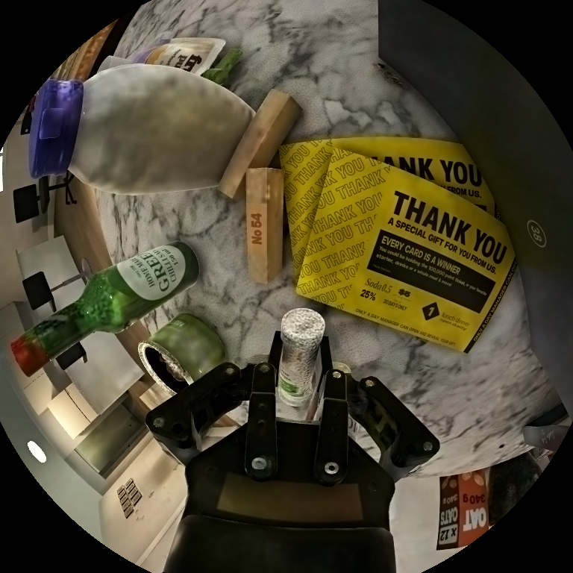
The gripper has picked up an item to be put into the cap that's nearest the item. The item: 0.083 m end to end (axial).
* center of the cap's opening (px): [297, 385]
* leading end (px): [294, 384]
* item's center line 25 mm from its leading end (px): [296, 370]
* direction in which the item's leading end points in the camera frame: [-0.05, 0.82, 0.58]
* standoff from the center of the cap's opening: 3.0 mm
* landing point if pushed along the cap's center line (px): [293, 386]

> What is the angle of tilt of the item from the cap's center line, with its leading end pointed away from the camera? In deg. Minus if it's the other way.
11

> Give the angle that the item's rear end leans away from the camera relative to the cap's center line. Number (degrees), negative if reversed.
-11
